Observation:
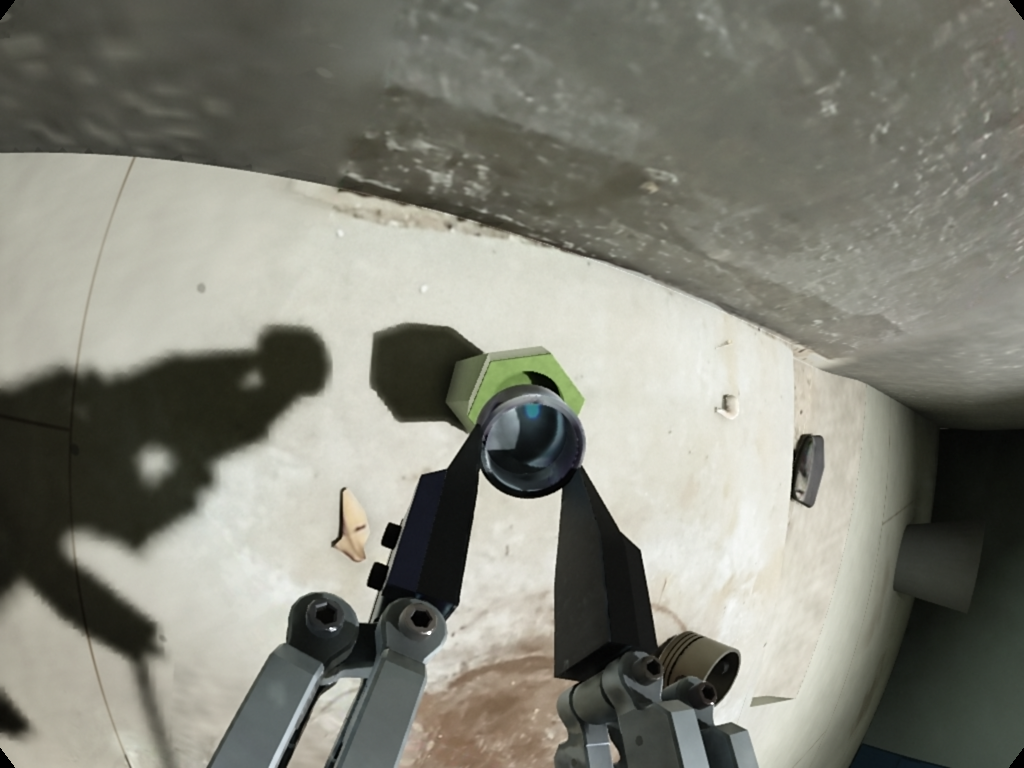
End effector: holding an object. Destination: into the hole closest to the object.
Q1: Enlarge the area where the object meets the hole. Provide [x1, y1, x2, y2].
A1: [410, 300, 630, 520]
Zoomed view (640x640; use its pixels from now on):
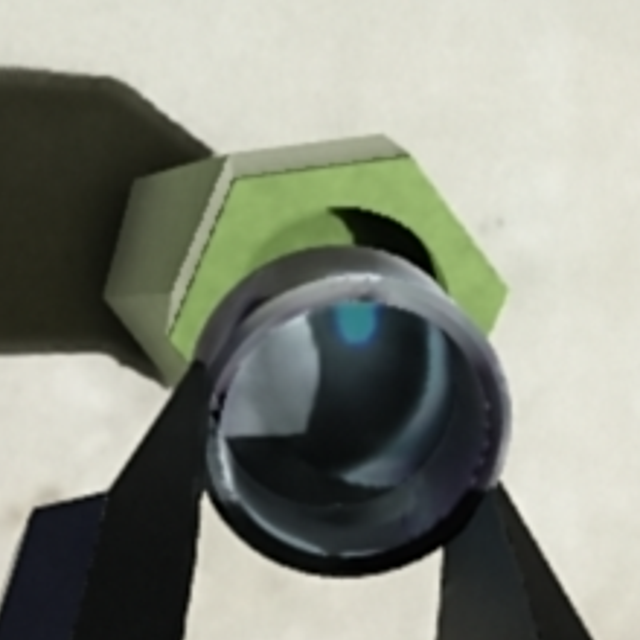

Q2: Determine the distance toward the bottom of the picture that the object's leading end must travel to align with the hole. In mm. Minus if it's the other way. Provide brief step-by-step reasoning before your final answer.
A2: Leading end at (331, 384), hole at (340, 316)
Gap along the axis ≈ 43.6 mm
Pushed straight in, it lands at (301, 289)
Its miss has a component of 26.9 px toward the top of the picture
Scale that way ≈ 7.09 px/mm
Offset = 26.9 / 7.09 = 3.8 mm
So: 3.8

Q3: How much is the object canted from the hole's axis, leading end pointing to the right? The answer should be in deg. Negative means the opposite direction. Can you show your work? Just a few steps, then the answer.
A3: Leading end at (331, 384)
10 mm back along its center line: (344, 414)
If it were straight, that would be at (341, 415)
The difference has a component of 2.8 px to the right
At about 10.43 px/mm, that's 2.8 / 10.43 = 0.3 mm
Its back end leans asin(0.3 / 10) = 2° that way, so its leading end points to the left
So: -2
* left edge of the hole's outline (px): (229, 317)
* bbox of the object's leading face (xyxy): [187, 243, 473, 516]
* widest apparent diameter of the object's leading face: 288 px
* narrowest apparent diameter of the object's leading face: 270 px
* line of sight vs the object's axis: 18°
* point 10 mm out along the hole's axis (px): (348, 334)
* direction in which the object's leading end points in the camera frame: [-0.10, -0.18, 0.98]
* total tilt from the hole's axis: 2°
